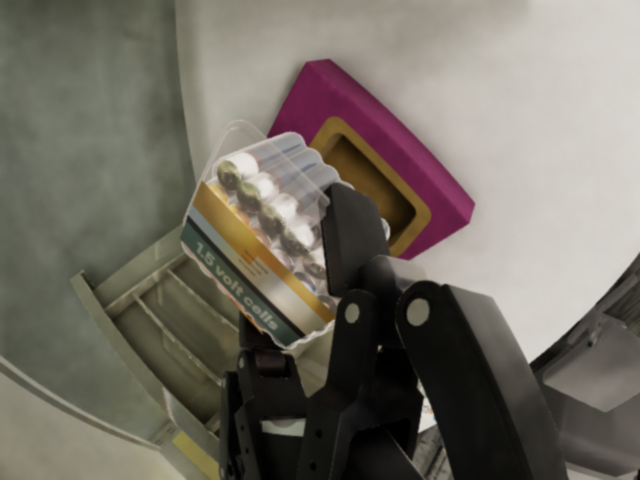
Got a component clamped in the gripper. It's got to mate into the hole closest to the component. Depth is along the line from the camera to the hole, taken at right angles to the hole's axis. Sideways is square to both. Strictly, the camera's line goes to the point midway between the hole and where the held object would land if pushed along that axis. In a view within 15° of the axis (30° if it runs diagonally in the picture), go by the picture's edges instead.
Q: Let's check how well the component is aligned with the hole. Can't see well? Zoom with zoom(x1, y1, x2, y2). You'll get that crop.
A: zoom(190, 0, 560, 370)
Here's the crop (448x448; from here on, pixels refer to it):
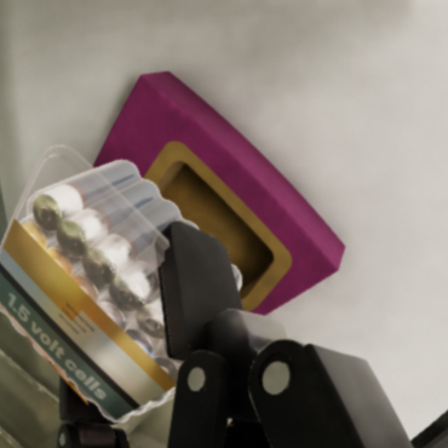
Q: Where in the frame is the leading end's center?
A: (146, 265)
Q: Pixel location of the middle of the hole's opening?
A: (197, 245)
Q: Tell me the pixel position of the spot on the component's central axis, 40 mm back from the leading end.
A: (83, 325)
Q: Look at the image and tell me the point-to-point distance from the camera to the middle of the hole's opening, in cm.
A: 17.6 cm
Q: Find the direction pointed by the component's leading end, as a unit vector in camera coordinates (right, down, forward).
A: [0.43, -0.48, 0.76]
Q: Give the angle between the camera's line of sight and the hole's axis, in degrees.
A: 41 degrees
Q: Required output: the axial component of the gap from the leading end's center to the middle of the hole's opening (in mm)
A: 47 mm
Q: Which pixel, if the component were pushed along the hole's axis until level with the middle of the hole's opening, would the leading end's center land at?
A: (205, 215)
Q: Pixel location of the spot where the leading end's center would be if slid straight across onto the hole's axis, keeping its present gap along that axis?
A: (141, 298)
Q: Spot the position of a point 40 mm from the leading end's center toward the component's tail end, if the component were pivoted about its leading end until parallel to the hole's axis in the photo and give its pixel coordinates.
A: (71, 331)
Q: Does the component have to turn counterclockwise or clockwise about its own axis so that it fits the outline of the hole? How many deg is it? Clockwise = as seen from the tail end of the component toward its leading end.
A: Counterclockwise, 1 degree
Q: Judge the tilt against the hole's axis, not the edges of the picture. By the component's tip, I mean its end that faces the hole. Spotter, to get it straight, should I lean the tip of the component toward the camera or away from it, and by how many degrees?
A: Toward the camera, 11°
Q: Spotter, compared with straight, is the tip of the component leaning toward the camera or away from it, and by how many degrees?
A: Away from the camera, 11°
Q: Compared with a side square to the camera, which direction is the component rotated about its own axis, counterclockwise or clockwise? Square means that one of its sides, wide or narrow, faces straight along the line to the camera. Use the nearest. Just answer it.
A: Counterclockwise
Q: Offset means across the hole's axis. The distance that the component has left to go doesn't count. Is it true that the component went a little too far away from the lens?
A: No
